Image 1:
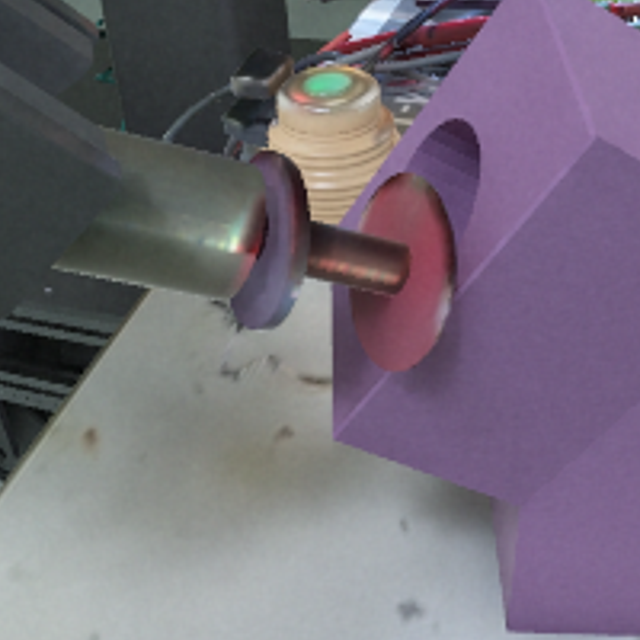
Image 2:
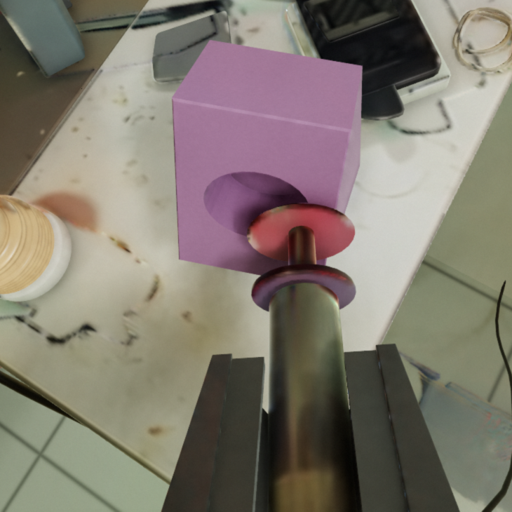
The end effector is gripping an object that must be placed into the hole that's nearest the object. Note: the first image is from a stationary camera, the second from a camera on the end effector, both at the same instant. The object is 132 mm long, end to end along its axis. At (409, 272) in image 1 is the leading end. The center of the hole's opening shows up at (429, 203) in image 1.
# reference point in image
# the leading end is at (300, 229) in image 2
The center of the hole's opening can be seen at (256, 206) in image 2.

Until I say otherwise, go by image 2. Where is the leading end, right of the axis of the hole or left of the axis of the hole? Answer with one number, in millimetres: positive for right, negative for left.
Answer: 15.5
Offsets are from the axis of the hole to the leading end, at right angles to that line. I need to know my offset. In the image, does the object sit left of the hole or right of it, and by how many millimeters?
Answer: Right of it, 15.5 mm
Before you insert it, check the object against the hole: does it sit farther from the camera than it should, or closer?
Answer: Farther
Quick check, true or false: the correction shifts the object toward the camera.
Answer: True
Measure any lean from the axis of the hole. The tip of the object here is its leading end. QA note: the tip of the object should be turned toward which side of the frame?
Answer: Right
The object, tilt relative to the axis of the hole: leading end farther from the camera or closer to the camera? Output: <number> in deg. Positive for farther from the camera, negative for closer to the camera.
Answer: -1
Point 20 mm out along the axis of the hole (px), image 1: (320, 152)
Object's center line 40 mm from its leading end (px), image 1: (158, 214)
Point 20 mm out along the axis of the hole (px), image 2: (241, 251)
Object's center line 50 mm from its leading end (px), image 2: (307, 374)
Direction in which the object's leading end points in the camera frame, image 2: [-0.03, -0.67, 0.74]
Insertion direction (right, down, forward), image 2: [0.16, -0.61, 0.78]
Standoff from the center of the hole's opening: 2.9 mm
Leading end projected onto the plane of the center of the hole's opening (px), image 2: (302, 222)
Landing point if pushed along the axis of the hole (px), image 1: (425, 279)
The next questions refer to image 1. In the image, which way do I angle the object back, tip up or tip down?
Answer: Tip down
